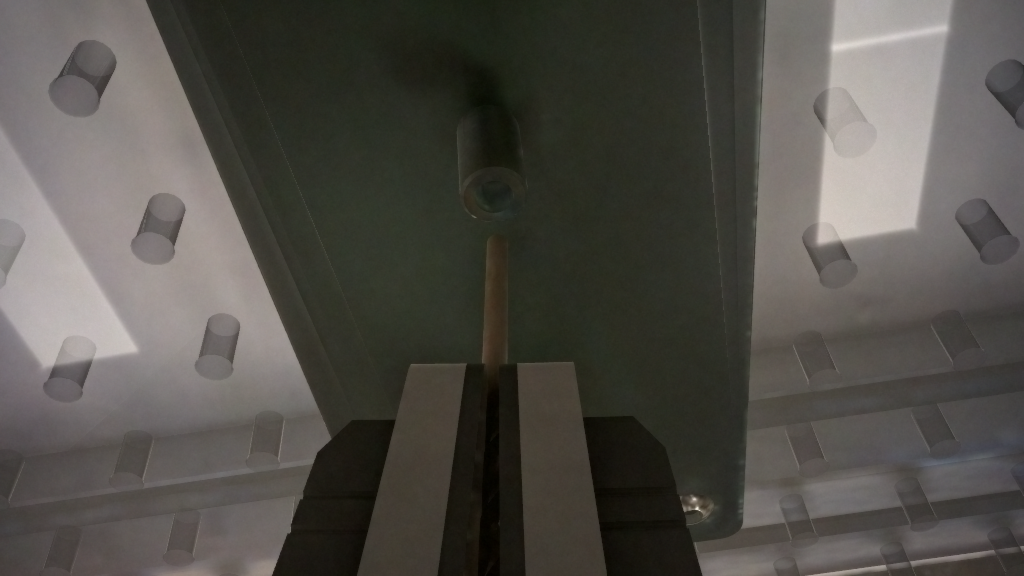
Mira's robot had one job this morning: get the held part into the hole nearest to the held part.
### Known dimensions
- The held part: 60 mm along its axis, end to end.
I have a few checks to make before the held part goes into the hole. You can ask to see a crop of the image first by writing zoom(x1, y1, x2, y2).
zoom(290, 150, 600, 460)
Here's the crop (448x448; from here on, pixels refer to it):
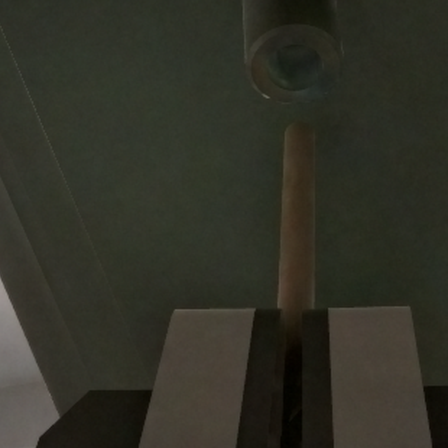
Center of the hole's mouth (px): (295, 68)
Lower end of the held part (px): (299, 133)
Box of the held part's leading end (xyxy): [284, 120, 315, 146]
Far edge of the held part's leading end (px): (301, 146)
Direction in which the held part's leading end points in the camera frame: [0.00, -0.57, 0.82]
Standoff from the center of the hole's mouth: 2 mm
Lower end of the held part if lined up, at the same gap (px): (296, 83)
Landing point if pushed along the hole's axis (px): (298, 118)
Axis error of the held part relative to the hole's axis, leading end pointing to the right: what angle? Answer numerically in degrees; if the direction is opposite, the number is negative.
+4
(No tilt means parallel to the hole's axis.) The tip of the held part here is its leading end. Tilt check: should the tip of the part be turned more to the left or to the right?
left
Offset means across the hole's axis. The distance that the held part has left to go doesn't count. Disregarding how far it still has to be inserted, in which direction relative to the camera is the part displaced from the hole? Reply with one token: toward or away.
away
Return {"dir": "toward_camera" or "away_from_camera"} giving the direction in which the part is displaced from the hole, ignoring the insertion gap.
{"dir": "away_from_camera"}
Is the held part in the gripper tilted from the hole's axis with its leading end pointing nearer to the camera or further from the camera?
Further
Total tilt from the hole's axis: 8°
